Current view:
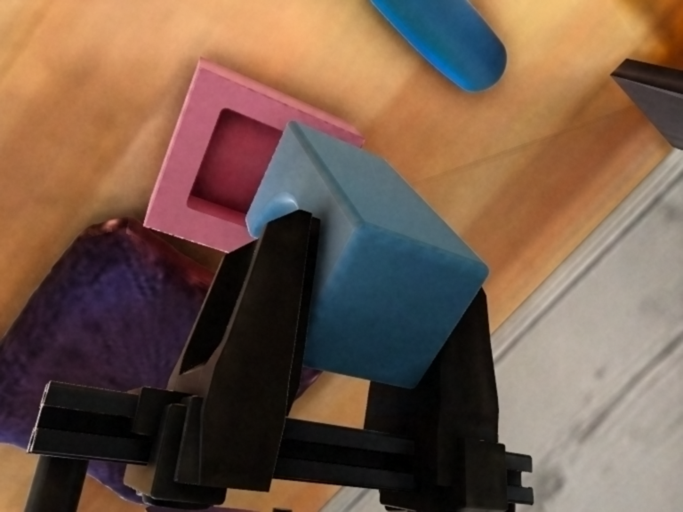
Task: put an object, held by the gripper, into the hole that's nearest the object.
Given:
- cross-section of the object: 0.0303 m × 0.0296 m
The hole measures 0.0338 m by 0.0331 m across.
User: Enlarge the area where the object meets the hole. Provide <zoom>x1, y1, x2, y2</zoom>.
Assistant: <zoom>130, 70, 520, 460</zoom>
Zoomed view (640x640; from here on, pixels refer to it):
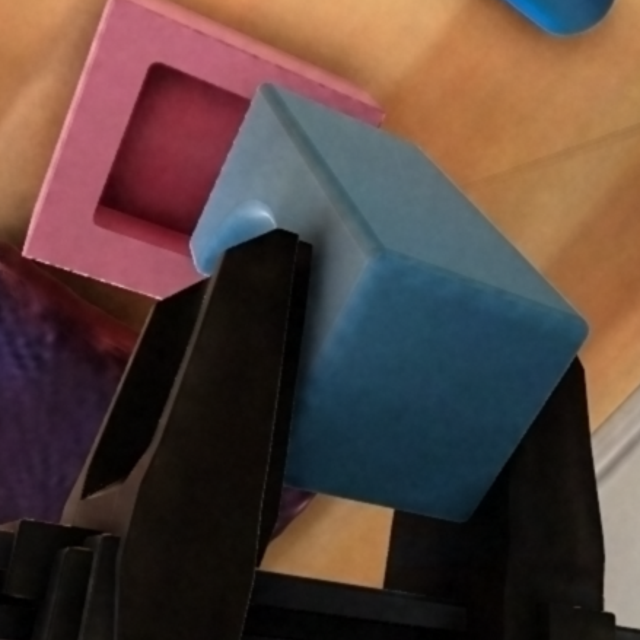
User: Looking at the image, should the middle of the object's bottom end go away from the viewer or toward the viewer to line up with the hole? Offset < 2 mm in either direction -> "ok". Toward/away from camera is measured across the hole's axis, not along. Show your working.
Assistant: Leading end at [303, 193], hole at [203, 175]
Gap along the axis ≈ 28.6 mm
Pushed straight in, it lands at [277, 145]
Its miss has a component of 1.7 px toward the viewer
Scale that way ≈ 5.02 px/mm
Offset = 1.7 / 5.02 = 0.3 mm
Answer: ok
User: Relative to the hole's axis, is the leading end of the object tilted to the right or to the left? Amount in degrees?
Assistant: Left, 2°
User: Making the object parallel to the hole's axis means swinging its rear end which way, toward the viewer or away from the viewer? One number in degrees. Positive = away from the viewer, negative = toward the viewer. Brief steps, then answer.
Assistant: Leading end at [303, 193]
50 mm back along its center line: [398, 356]
If it were straight, that would be at [377, 332]
The difference has a component of 31.2 px away from the viewer
At about 7.19 px/mm, that's 31.2 / 7.19 = 4.3 mm
Its rear end leans asin(4.3 / 50) = 5° that way, so its leading end points toward the viewer
Answer: -5
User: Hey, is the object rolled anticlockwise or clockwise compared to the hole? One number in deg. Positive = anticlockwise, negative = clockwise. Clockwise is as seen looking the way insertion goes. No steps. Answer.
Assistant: -1
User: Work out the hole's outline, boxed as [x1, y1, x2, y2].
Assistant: [89, 58, 316, 277]
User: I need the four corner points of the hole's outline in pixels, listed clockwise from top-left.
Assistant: [151, 58], [316, 127], [249, 277], [89, 223]
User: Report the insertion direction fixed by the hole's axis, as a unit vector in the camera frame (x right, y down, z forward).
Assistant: [-0.21, -0.43, 0.88]
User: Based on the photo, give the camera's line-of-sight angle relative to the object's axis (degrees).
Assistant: 27°
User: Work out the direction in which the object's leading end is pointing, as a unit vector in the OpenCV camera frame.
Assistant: [-0.27, -0.49, 0.83]
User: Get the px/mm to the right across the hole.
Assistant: 5.2
